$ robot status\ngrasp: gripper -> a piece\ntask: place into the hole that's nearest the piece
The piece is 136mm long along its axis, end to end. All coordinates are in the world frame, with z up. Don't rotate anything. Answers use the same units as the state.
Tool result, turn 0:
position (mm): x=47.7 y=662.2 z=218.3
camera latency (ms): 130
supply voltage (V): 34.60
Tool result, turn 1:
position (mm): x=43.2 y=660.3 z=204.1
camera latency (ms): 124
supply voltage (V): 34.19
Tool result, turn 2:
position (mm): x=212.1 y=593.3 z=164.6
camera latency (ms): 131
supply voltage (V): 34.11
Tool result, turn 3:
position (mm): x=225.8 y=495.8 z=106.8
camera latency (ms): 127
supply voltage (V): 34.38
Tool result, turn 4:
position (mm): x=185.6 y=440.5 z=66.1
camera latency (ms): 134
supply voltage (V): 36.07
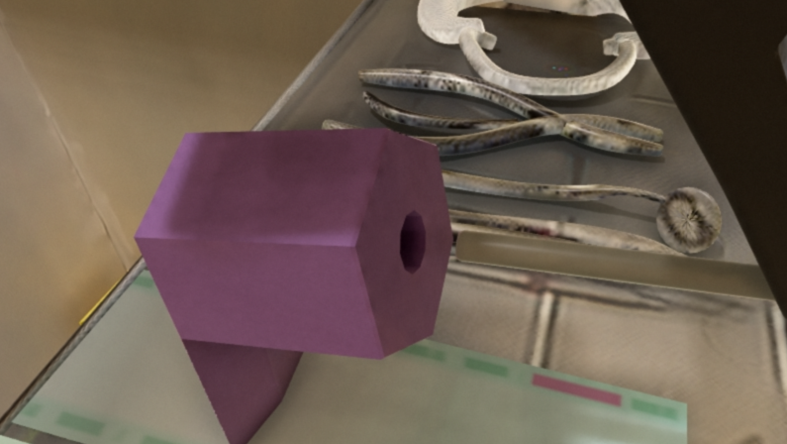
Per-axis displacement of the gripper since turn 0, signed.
x=137.9 y=-221.7 z=-152.2
